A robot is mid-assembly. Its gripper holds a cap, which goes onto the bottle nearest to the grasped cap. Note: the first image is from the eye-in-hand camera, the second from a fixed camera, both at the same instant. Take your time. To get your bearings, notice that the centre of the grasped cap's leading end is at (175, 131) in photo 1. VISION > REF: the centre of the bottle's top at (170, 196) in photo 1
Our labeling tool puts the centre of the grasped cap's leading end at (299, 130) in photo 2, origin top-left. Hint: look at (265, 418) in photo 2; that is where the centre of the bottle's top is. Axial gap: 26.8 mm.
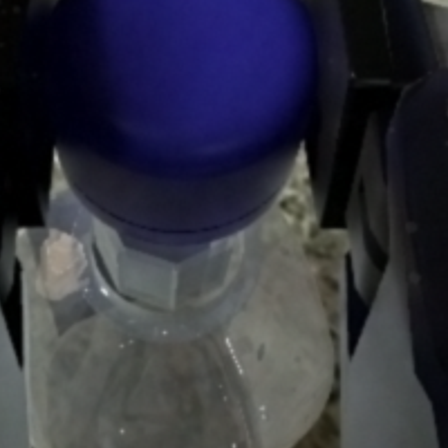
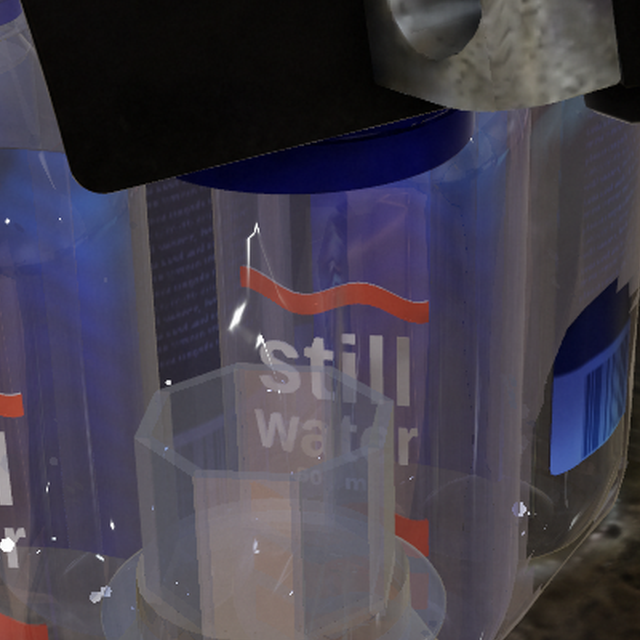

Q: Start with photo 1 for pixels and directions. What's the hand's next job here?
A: Move the cap 4 mm away from the camera. Then push it straight on.
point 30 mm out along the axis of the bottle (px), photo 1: (178, 91)
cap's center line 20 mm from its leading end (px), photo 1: (181, 34)
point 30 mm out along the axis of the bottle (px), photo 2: (252, 95)
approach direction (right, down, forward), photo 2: [0.02, 0.87, 0.49]
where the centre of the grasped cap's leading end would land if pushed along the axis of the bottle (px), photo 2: (307, 415)
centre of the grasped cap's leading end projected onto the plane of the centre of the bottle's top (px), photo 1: (168, 220)
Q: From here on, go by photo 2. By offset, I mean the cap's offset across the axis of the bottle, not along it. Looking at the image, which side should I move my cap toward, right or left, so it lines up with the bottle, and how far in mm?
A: Left, 4 mm
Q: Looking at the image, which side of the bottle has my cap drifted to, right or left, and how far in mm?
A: Right, 4 mm
